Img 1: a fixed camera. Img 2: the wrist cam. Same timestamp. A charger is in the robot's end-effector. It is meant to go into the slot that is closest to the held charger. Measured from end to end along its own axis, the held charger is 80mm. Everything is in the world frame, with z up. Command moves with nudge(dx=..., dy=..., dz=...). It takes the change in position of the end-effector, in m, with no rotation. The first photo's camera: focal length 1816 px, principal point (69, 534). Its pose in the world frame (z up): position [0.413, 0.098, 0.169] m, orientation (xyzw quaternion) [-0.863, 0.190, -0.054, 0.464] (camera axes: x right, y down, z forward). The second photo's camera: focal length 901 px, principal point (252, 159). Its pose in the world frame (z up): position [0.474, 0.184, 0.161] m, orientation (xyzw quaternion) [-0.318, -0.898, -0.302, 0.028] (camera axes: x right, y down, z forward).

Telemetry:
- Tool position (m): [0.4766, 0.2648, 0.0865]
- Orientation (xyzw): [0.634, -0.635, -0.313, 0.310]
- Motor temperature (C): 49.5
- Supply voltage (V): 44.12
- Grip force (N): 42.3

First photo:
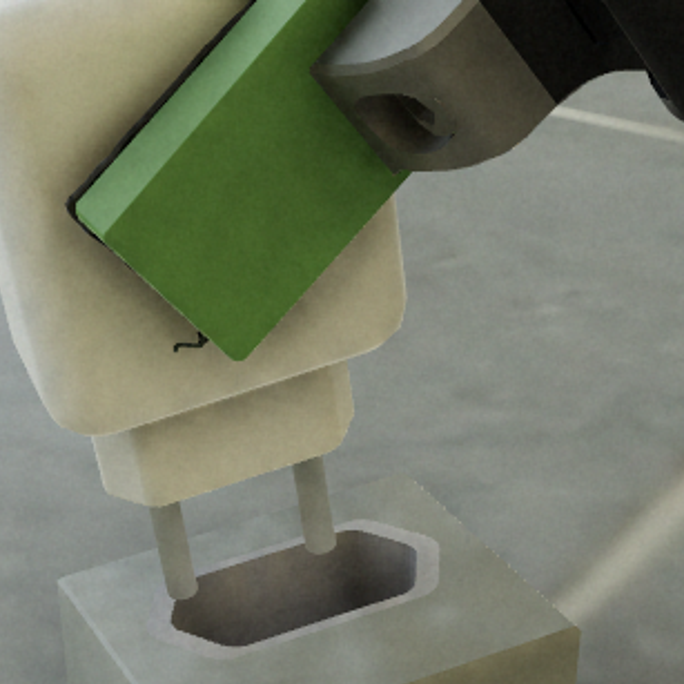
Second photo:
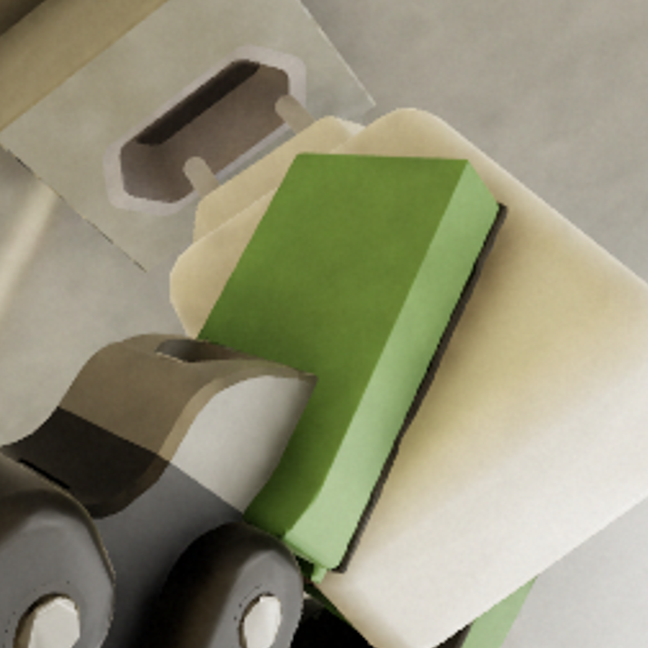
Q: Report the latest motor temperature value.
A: 49.5 C
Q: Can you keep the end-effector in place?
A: nudge(dx=0.0000, dy=0.0000, dz=0.0000)
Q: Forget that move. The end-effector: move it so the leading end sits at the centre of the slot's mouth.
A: nudge(dx=0.0047, dy=-0.0027, dz=-0.0028)
